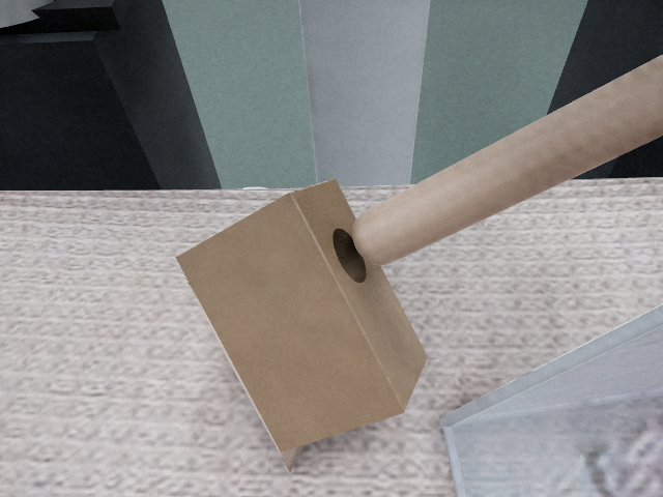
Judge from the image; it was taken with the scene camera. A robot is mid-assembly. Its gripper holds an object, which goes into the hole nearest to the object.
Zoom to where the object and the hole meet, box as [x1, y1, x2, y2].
[240, 50, 550, 360]
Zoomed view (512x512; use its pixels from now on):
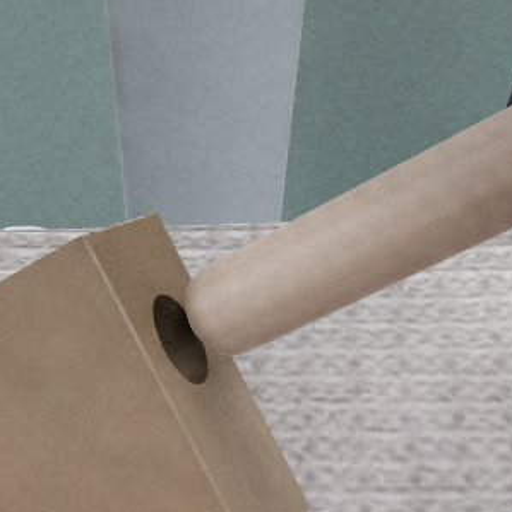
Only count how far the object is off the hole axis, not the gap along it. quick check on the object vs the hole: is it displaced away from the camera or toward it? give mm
toward the camera, 1.9 mm
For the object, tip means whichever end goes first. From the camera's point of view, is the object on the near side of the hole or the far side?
The near side.
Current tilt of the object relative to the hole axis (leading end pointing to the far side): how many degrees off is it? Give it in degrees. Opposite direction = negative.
1
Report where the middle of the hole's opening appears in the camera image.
(181, 338)
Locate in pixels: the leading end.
(199, 323)
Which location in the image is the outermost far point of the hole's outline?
(197, 330)
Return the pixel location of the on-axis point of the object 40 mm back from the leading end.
(431, 207)
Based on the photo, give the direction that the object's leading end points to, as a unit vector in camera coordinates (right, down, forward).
[-0.81, 0.41, 0.43]
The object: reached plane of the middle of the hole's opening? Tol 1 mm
no
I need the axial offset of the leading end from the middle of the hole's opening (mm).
4.8 mm
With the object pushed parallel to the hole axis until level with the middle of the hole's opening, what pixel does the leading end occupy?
(174, 335)
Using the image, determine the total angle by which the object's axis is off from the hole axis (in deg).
1°
